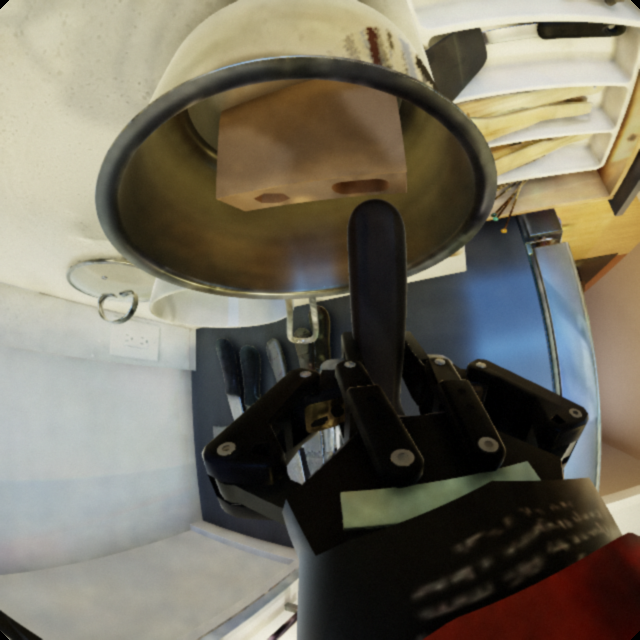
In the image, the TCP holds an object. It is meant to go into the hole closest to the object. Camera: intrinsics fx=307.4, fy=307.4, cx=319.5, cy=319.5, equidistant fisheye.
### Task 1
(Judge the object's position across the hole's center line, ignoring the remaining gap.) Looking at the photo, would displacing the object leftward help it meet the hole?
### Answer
Yes
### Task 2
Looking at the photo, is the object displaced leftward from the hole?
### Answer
No
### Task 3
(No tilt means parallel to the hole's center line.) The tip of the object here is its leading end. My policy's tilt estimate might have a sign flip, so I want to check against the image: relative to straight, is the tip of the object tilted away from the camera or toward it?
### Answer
The tip is tilted toward the camera.
